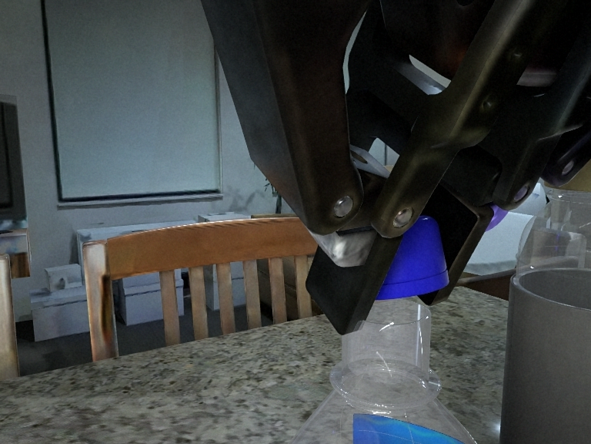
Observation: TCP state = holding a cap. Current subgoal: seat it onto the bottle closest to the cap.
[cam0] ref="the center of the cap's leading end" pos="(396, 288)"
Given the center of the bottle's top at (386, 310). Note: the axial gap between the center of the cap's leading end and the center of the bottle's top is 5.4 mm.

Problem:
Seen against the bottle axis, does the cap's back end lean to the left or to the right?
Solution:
left
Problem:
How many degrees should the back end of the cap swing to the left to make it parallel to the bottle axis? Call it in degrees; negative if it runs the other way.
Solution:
-10
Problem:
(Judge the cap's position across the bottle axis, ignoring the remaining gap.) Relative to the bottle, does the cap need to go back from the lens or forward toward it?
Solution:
Forward toward the lens, 4.2 mm.
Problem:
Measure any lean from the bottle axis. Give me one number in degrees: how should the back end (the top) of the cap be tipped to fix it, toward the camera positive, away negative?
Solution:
+6°
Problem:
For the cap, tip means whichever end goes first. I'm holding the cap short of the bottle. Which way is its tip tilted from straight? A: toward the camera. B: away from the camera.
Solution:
A
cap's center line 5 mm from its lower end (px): (393, 271)
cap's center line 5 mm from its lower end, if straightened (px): (396, 271)
